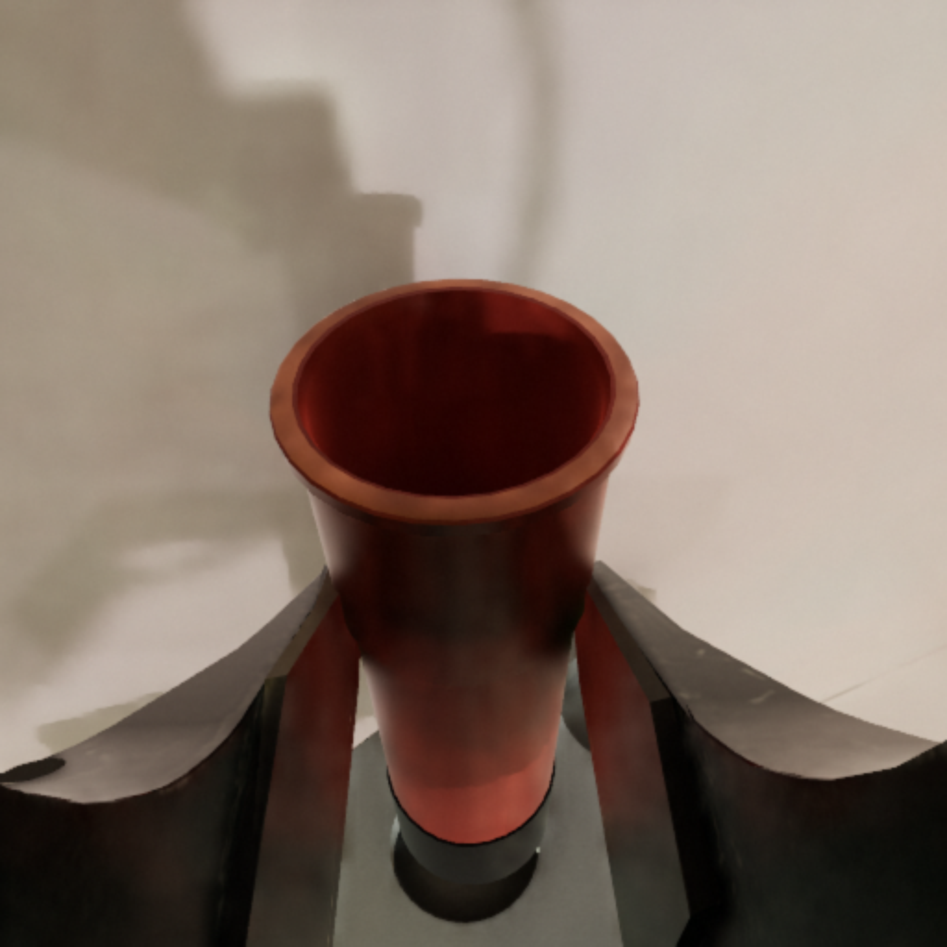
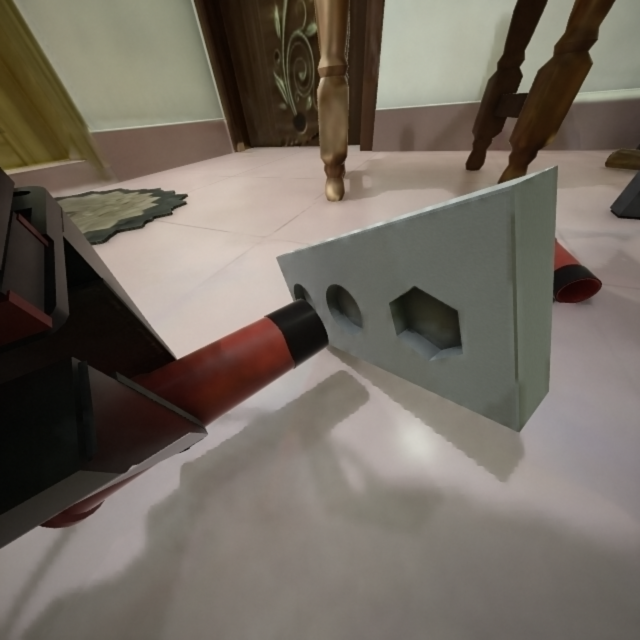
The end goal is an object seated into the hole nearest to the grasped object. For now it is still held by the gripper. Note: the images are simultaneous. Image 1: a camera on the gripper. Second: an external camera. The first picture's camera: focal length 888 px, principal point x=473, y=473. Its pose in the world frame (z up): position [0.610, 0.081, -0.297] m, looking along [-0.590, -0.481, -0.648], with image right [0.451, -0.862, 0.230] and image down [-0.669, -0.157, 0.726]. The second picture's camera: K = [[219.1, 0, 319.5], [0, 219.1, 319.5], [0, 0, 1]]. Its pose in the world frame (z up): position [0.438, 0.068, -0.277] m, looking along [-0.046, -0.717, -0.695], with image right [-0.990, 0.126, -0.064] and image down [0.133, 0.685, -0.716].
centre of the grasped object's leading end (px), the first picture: x=472, y=806
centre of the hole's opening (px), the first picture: x=464, y=842
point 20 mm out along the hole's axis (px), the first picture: x=462, y=811
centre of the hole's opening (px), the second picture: x=342, y=310
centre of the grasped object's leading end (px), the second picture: x=312, y=323
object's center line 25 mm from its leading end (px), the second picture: x=277, y=343
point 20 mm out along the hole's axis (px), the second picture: x=318, y=324
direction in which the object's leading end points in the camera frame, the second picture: [0.81, -0.47, 0.35]
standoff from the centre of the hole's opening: 22.9 mm
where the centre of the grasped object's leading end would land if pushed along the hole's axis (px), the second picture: x=340, y=308
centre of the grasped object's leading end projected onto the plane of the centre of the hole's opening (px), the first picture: x=474, y=841
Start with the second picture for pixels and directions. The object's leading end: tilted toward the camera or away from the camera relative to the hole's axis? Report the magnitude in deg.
toward, 2°
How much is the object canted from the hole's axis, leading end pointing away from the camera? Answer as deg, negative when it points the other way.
-2
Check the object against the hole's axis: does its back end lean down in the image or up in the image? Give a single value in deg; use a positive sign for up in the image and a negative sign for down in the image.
-1
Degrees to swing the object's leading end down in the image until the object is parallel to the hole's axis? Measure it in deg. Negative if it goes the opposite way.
1
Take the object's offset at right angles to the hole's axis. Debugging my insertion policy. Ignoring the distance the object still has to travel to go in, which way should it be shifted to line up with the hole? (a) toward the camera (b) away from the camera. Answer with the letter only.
a
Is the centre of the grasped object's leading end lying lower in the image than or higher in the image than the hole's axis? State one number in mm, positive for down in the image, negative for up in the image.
-2.2
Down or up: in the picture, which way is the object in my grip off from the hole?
up
